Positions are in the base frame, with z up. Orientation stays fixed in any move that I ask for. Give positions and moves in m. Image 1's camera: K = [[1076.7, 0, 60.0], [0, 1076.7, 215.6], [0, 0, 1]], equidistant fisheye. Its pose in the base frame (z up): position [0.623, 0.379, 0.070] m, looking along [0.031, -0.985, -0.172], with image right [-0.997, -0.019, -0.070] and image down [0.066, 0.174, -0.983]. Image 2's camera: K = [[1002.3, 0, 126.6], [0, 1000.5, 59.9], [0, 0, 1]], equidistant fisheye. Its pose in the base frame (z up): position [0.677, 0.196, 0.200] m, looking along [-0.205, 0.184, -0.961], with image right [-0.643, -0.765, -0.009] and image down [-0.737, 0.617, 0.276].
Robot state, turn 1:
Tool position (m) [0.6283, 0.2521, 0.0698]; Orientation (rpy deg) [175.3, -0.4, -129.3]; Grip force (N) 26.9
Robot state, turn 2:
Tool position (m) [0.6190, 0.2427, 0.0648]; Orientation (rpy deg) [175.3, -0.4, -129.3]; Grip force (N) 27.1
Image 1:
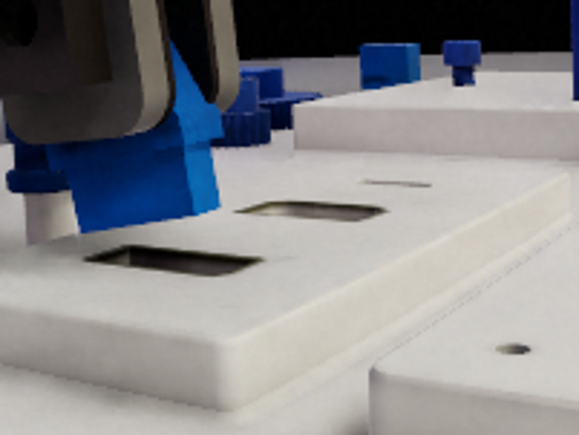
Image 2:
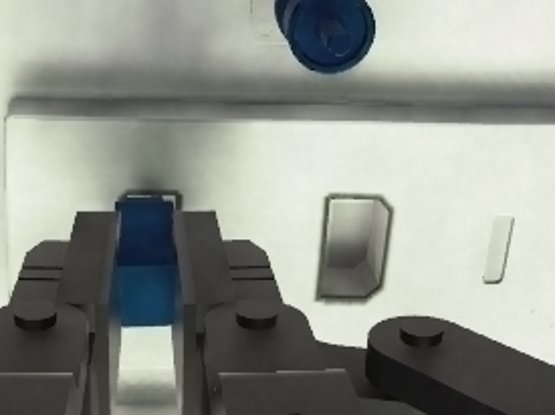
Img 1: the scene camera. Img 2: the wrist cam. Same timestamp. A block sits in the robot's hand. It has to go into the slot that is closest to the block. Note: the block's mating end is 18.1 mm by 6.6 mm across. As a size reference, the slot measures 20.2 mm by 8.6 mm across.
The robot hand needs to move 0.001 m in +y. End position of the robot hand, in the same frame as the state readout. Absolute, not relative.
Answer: [0.6190, 0.2437, 0.0648]
